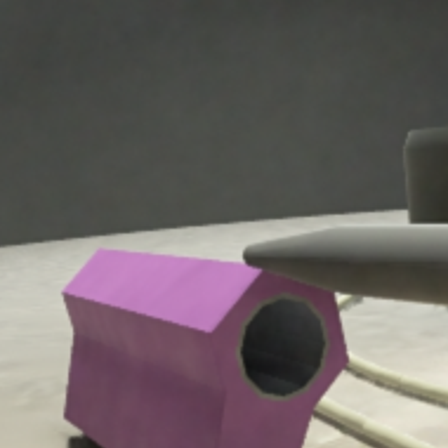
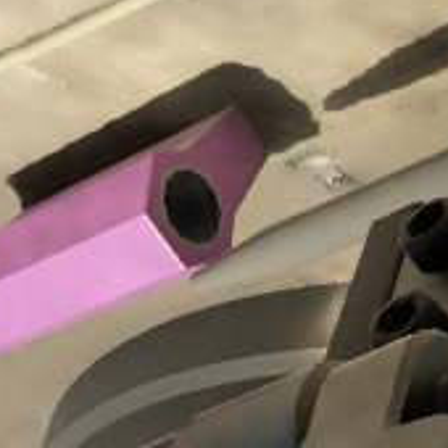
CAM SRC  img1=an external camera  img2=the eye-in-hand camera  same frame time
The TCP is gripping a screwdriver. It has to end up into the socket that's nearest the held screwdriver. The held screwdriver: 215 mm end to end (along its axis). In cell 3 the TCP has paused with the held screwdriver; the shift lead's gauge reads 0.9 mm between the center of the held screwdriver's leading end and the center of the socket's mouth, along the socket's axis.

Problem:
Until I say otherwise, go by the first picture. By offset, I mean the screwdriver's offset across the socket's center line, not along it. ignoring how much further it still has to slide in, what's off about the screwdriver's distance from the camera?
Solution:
it's too close
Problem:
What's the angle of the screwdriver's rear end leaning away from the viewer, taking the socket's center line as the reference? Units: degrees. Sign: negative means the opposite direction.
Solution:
1
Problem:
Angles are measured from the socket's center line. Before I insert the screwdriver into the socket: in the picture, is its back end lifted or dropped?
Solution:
Lifted
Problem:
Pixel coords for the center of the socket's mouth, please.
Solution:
[284, 347]
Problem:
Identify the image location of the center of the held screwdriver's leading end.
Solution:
[252, 255]
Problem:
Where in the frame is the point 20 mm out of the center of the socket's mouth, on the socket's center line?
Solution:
[407, 381]
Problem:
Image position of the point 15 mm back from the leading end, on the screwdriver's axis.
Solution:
[345, 259]
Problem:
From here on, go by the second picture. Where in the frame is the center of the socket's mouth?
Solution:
[192, 206]
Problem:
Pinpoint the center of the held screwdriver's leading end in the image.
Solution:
[197, 282]
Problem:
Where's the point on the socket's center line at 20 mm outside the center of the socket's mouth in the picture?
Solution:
[303, 156]
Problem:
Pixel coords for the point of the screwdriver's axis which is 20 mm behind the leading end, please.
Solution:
[308, 235]
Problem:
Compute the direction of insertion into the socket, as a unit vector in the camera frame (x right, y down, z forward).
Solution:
[-0.73, 0.42, 0.54]
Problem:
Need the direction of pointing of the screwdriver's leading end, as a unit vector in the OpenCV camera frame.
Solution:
[-0.71, 0.43, 0.56]
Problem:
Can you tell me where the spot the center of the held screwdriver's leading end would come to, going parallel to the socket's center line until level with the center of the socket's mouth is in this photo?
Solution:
[192, 284]
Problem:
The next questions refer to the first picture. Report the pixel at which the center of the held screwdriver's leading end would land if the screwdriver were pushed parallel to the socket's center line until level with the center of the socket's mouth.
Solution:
[248, 255]
